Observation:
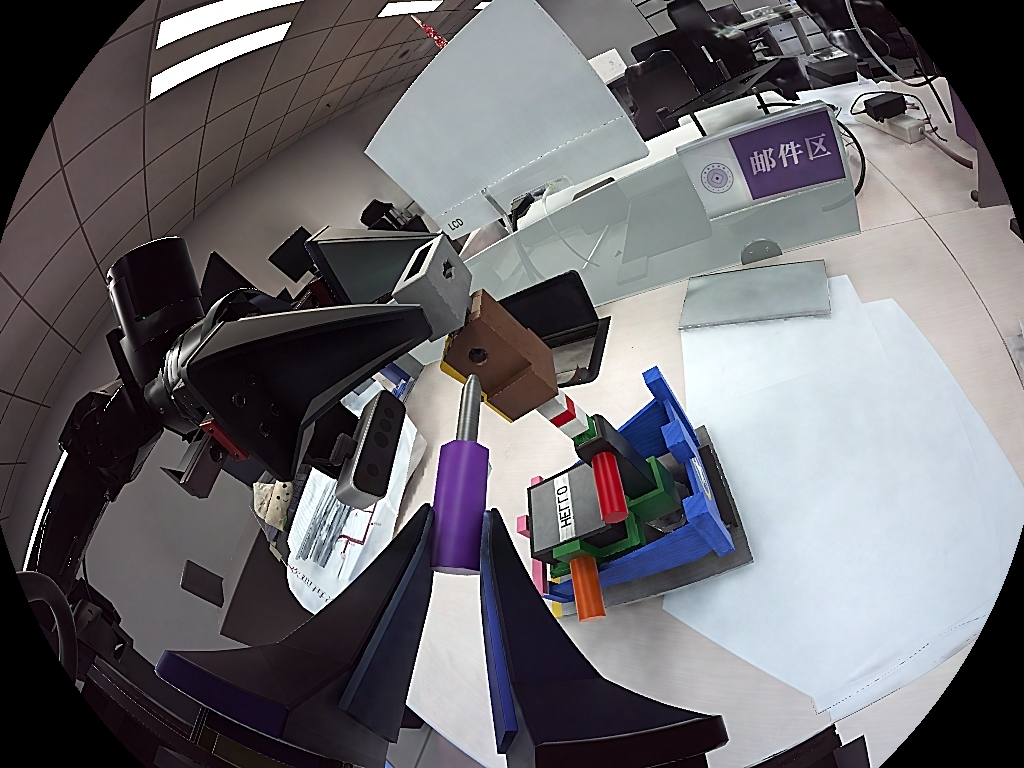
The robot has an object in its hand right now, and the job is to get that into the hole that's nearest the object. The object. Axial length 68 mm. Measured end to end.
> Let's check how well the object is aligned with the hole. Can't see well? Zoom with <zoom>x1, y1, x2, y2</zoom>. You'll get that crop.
<zoom>390, 290, 570, 470</zoom>
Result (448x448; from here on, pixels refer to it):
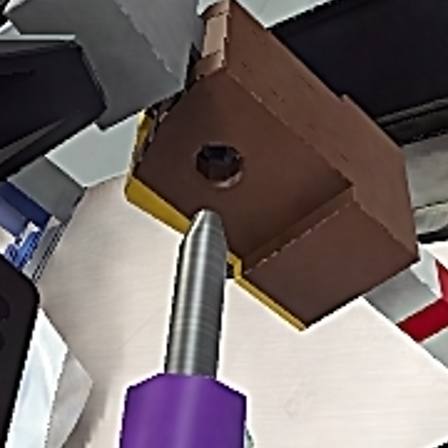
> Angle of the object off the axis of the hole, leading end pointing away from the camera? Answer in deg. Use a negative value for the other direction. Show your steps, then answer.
Leading end at [207, 217]
30 mm back along its center line: [187, 401]
If it were straight, that would be at [193, 378]
The difference has a component of 26.8 px further from the camera
At about 4.91 px/mm, that's 26.8 / 4.91 = 5.5 mm
Its rear end leans asin(5.5 / 30) = 11° that way, so its leading end points nearer to the camera
So: -11
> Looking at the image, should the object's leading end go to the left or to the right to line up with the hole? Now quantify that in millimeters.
0.9 mm right
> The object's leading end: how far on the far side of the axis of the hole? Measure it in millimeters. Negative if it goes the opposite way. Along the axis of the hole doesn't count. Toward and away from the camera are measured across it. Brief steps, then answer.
Leading end at [207, 217], hole at [217, 165]
Gap along the axis ≈ 18.1 mm
Pushed straight in, it lands at [214, 143]
Its miss has a component of 22.1 px nearer to the camera
Scale that way ≈ 4.9 px/mm
Offset = 22.1 / 4.9 = 4.5 mm
So: -4.5
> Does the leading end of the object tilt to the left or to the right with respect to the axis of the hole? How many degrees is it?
1 degree right
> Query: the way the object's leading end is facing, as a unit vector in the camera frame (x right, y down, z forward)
[0.02, -0.79, 0.61]
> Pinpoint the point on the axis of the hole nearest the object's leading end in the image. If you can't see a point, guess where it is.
[211, 240]
